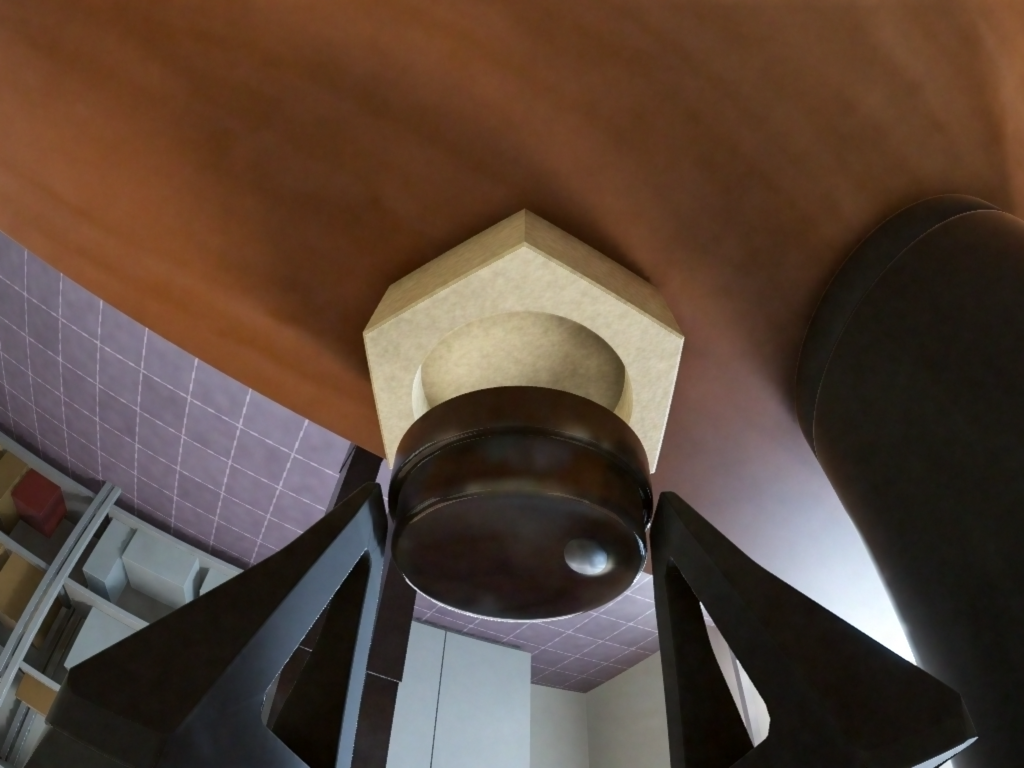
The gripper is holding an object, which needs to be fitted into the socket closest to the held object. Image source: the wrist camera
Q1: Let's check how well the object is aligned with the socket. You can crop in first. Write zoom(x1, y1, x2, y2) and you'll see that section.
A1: zoom(350, 290, 730, 670)
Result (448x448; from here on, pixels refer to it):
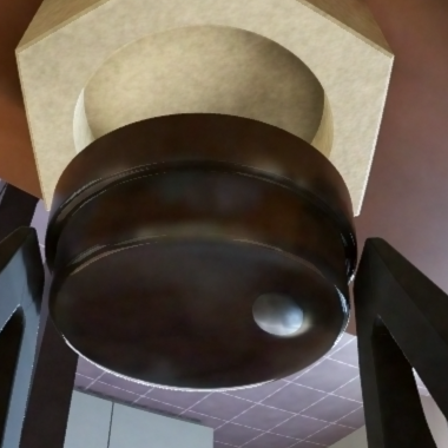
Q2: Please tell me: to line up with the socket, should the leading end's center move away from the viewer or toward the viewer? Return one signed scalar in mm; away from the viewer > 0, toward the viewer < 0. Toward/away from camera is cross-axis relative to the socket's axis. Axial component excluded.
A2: -0.2
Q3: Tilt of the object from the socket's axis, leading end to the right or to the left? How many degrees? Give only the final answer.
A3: right, 1°
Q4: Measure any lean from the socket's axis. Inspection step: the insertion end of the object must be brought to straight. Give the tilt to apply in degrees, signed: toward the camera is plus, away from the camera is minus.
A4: -3°
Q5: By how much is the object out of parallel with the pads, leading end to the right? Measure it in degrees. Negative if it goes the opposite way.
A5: 0
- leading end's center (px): [201, 232]
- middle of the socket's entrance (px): [203, 142]
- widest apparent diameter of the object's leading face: 301 px
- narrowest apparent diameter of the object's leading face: 199 px
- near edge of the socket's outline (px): [205, 23]
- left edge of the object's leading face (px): [53, 226]
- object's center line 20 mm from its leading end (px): [198, 313]
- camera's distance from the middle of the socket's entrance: 14.6 cm
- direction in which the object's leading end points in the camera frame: [0.04, -0.61, 0.79]
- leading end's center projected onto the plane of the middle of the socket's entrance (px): [203, 143]
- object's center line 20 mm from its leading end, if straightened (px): [200, 310]
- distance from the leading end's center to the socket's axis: 0.2 mm
